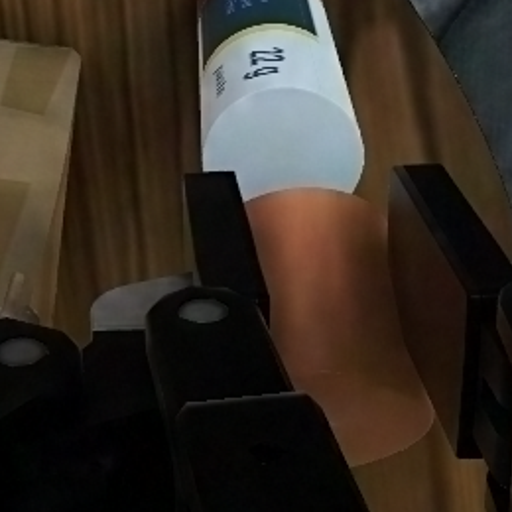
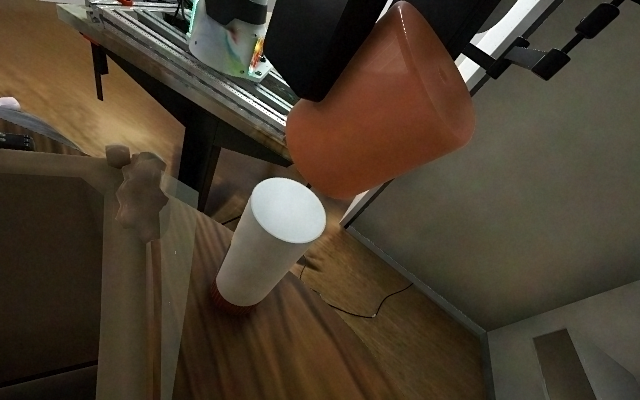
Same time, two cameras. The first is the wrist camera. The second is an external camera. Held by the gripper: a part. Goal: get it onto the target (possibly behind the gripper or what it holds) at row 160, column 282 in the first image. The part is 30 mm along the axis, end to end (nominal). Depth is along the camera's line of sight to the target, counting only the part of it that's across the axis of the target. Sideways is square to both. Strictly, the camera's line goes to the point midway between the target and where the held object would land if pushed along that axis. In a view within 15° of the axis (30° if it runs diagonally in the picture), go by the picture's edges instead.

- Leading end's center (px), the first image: [295, 246]
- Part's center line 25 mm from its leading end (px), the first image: [321, 396]
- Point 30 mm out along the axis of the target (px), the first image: [297, 256]
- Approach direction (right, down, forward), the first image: [0.06, -0.40, 0.91]
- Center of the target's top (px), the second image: [290, 207]
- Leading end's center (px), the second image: [330, 148]
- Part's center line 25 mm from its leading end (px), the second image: [418, 91]
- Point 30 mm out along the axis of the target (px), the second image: [335, 138]
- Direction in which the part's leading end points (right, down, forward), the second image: [-0.63, 0.28, 0.72]
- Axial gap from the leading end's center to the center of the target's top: 26.7 mm
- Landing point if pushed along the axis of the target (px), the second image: [291, 208]
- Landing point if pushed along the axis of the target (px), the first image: [282, 162]

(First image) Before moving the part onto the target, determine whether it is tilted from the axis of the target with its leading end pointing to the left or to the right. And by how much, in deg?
Left, 1°

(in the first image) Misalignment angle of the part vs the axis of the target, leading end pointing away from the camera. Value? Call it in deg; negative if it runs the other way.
-22
